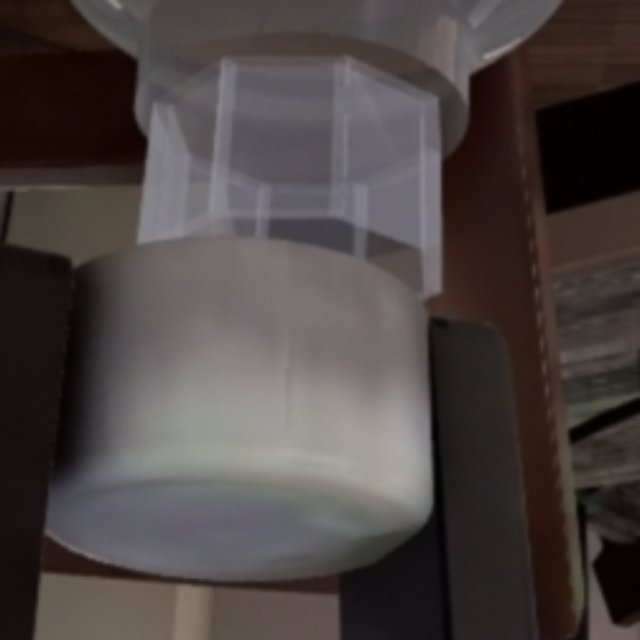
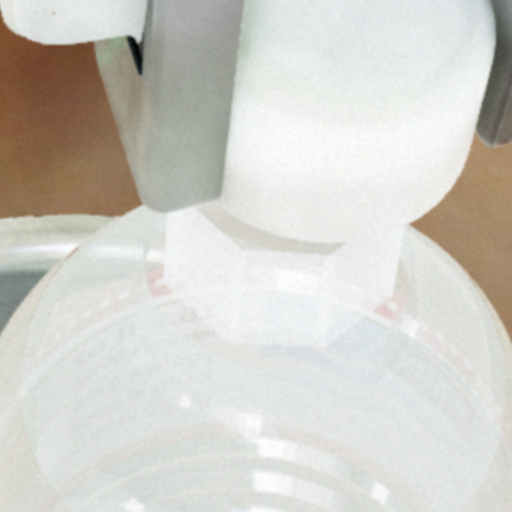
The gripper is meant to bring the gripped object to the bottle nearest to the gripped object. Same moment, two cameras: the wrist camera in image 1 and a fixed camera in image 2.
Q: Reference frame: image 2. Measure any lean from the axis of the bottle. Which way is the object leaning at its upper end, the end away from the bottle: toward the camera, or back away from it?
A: Toward the camera
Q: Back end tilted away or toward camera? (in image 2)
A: toward
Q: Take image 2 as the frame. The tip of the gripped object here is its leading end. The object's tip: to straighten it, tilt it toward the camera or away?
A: Toward, by 6°.
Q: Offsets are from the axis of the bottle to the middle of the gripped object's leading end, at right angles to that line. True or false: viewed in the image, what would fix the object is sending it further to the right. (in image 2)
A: False
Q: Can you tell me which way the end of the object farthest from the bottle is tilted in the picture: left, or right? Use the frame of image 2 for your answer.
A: Right
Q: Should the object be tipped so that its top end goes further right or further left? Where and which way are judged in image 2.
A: left
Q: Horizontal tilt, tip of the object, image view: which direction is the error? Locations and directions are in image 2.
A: Left
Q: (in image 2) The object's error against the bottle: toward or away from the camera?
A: Away
